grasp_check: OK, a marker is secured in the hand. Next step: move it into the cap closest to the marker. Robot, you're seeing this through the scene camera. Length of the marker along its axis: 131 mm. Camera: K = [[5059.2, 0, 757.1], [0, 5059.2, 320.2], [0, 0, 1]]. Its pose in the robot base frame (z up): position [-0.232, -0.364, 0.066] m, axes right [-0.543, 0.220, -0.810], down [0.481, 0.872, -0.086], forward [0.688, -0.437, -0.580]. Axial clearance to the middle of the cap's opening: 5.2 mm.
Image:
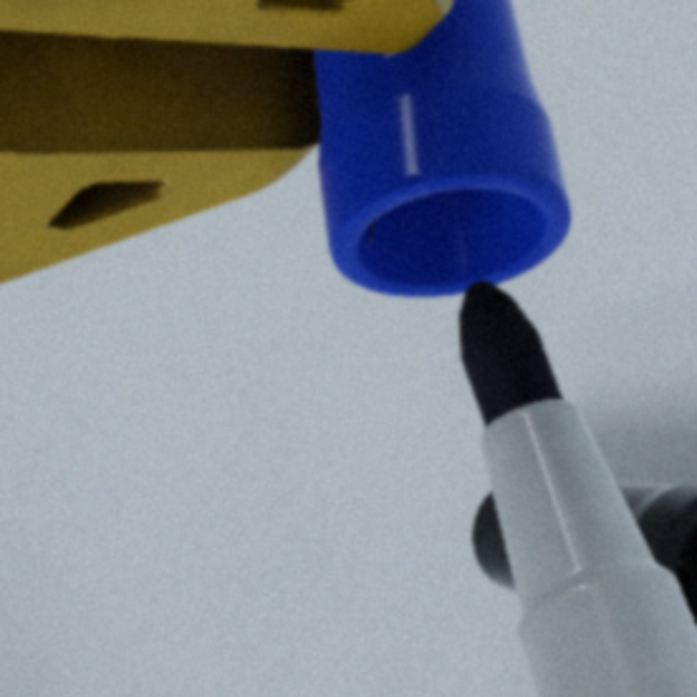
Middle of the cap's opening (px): [452, 239]
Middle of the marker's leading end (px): [476, 284]
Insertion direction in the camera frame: [-0.18, -0.87, 0.46]
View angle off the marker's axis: 69 degrees
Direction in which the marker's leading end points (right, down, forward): [-0.34, -0.88, 0.34]
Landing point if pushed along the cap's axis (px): [462, 203]
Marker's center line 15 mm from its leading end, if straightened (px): [521, 523]
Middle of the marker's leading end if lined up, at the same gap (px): [466, 319]
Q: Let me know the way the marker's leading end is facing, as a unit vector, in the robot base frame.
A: [-0.01, -0.99, 0.16]
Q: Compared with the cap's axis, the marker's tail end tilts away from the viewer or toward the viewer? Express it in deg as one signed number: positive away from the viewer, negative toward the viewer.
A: +7
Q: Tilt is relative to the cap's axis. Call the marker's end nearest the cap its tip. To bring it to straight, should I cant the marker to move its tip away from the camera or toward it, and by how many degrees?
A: Tip away from the camera, 7°
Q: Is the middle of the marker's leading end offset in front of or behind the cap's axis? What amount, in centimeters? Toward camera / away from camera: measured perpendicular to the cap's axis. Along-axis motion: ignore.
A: 0.38 cm in front
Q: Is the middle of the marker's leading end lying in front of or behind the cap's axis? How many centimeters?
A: 0.38 cm in front
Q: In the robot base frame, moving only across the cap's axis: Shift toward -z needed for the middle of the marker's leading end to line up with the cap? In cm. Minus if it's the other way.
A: +0.15
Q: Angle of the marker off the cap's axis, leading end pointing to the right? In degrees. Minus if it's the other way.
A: -9
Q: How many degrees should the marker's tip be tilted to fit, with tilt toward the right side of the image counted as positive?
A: 9°
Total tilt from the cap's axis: 12 degrees
